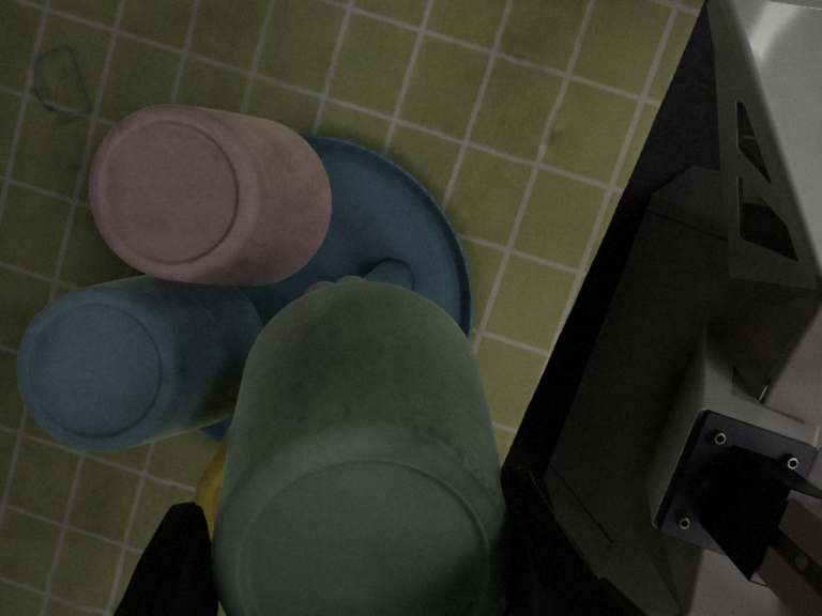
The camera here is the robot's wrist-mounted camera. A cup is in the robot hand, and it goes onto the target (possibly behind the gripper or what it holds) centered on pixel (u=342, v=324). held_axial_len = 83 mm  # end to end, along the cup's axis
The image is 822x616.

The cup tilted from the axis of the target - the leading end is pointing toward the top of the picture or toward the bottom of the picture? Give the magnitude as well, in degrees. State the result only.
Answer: Up, 7.3 deg
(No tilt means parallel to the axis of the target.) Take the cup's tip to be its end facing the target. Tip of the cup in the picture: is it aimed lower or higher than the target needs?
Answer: higher
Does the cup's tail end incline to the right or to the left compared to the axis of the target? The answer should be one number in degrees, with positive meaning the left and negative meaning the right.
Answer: -7.5
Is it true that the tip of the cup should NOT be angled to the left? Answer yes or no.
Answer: yes
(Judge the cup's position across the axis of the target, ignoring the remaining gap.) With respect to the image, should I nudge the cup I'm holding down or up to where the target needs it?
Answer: up
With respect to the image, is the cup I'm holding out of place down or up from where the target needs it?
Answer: down
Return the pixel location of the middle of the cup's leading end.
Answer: (363, 398)
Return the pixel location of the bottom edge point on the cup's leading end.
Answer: (364, 504)
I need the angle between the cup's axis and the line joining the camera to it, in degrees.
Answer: 22.9 deg
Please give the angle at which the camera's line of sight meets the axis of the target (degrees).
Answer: 13.1 deg
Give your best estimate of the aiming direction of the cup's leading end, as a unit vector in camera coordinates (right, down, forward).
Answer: [-0.07, -0.25, 0.97]
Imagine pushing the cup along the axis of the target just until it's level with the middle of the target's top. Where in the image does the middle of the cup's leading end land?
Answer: (368, 388)
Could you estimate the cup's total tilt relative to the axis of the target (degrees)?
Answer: 10.5 deg
